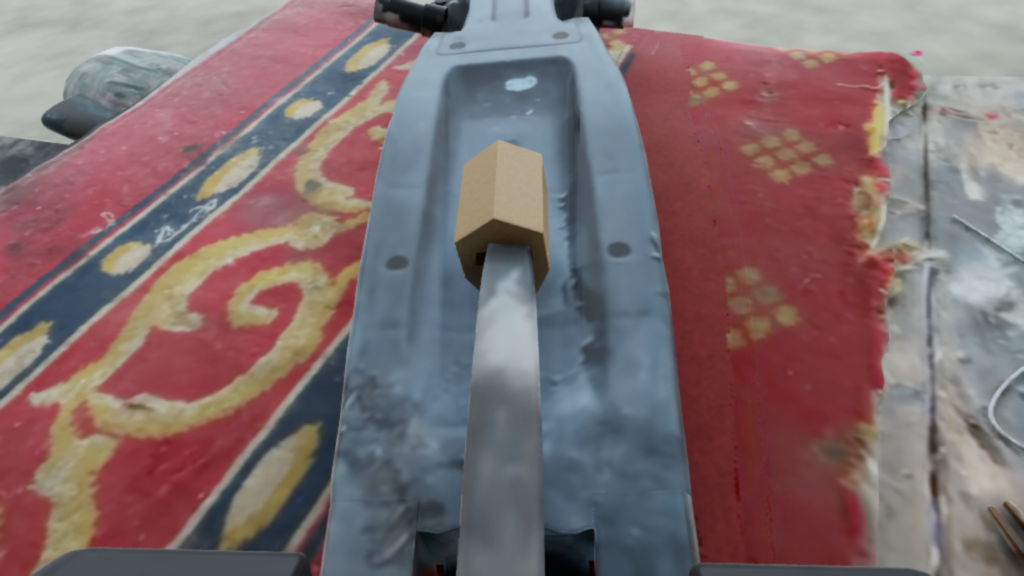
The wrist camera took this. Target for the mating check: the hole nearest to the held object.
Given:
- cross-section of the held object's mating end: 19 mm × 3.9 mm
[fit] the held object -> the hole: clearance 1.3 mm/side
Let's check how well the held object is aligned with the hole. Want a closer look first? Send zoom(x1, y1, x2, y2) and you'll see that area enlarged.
zoom(390, 190, 660, 460)
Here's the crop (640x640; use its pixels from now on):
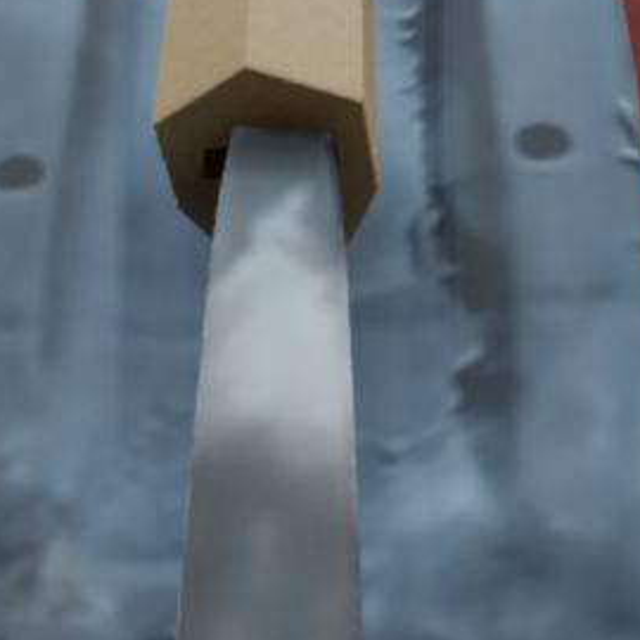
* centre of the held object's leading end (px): [282, 134]
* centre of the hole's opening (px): [267, 158]
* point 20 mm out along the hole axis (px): [262, 255]
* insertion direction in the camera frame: [0.02, -0.72, 0.69]
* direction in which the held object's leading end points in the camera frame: [0.02, -0.78, 0.62]
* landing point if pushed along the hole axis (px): [282, 131]
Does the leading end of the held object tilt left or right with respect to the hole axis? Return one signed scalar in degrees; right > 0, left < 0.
0
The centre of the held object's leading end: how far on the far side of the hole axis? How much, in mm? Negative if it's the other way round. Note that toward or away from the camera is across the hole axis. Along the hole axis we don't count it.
-5.6
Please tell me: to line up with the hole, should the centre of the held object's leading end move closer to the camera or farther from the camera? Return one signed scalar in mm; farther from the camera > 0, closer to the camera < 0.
+5.6
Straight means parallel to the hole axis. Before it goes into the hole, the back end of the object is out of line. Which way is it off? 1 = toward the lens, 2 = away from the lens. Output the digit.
2
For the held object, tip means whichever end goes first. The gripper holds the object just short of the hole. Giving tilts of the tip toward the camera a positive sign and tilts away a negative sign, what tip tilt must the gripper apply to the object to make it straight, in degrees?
-5°
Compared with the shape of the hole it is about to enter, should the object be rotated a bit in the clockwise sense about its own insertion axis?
No
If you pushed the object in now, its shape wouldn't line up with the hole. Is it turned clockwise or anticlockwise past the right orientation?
It's turned clockwise past it.
